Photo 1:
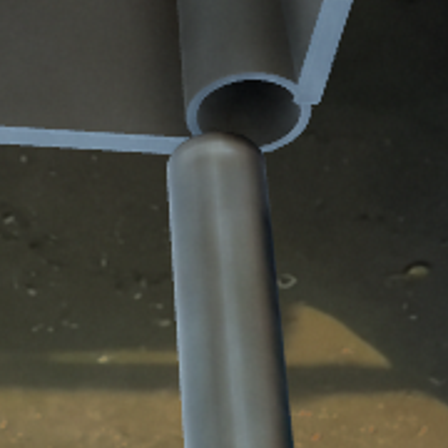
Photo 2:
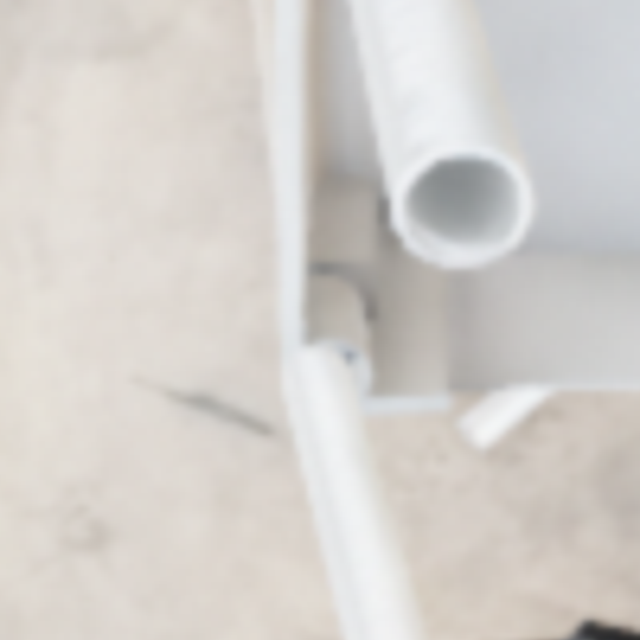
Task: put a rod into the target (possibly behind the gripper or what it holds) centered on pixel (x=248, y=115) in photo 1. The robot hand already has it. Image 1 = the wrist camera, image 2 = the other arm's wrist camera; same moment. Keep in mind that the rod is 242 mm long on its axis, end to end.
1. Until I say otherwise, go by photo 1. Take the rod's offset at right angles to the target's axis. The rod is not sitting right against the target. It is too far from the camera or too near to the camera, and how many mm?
Too far from the camera, by 2 mm.

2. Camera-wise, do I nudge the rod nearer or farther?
nearer

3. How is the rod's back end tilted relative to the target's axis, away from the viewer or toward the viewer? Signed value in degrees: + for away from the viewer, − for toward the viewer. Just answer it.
-4

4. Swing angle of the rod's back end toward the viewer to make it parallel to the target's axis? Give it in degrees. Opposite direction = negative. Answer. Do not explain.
-4

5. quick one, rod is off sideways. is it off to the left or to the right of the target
to the left
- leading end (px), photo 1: (216, 164)
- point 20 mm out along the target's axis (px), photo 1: (258, 224)
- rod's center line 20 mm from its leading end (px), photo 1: (224, 270)
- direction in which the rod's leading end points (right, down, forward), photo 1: [-0.04, -0.81, 0.59]
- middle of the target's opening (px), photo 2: (329, 377)
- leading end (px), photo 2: (315, 375)
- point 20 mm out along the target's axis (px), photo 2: (335, 425)
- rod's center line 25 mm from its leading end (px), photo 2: (331, 435)
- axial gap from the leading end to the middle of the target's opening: 7 mm
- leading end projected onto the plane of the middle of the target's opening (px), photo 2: (313, 359)
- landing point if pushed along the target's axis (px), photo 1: (213, 128)

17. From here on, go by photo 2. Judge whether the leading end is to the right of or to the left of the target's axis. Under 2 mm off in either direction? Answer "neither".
left

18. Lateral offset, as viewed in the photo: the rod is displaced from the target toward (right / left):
Left
